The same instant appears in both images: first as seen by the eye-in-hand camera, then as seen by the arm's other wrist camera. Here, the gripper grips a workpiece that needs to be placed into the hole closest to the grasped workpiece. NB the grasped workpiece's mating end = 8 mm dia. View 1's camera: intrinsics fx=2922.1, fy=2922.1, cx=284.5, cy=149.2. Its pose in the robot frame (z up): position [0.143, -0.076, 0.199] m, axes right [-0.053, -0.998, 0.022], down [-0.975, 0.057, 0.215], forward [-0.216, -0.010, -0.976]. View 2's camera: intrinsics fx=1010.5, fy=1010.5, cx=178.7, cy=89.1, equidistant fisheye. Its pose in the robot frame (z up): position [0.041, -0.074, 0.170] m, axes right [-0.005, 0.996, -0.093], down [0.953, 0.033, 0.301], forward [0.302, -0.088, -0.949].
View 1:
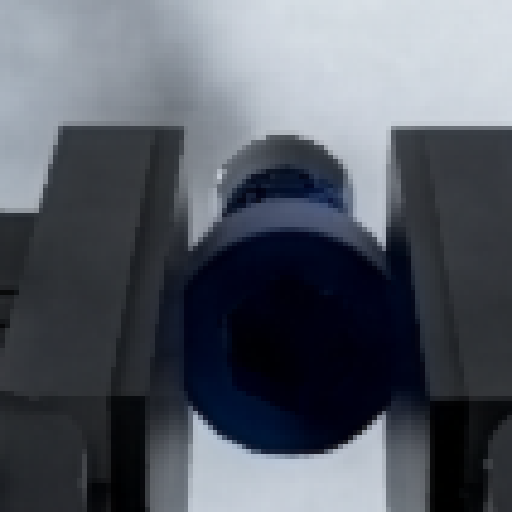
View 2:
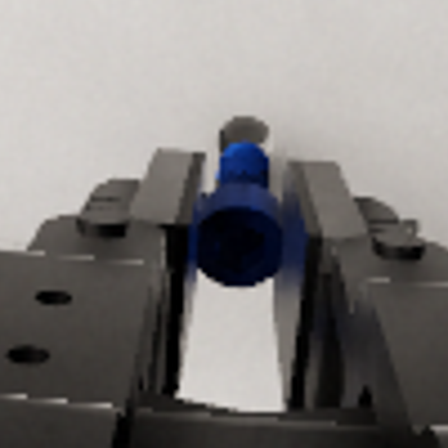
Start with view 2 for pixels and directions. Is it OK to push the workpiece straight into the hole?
Yes. It's lined up and straight, so push it straight in.
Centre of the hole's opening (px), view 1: (282, 203)
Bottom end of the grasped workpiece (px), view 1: (284, 229)
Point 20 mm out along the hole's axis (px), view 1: (290, 283)
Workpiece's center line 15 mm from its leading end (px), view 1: (287, 286)
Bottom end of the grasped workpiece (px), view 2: (244, 163)
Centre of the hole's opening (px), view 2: (245, 142)
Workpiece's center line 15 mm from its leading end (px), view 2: (241, 205)
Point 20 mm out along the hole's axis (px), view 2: (241, 190)
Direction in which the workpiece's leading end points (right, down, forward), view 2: [0.08, -0.33, 0.94]
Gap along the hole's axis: 8.6 mm
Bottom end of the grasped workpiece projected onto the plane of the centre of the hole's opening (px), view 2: (245, 144)
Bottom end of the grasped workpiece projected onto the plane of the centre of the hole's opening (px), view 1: (281, 197)
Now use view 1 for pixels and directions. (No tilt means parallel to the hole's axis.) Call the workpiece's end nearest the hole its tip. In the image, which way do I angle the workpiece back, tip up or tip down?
Tip up
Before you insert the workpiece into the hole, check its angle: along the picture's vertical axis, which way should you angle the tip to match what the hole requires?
Up
